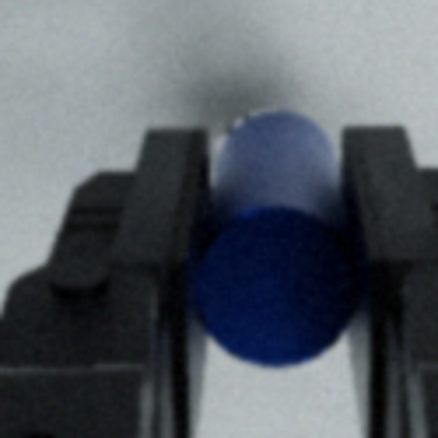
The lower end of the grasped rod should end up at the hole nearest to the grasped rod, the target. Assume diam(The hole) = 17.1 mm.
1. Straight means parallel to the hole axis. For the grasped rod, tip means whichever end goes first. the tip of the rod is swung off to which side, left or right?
left
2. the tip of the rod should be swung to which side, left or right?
right
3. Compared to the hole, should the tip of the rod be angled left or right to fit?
Right.
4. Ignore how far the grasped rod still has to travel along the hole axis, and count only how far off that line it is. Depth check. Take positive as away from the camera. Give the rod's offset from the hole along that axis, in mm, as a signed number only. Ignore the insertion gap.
-3.6
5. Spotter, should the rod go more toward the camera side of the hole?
No
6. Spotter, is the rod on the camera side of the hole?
Yes
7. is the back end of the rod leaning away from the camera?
no
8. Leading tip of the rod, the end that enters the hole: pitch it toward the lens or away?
Toward the lens
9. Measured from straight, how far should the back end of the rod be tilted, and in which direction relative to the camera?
6°, away from the camera
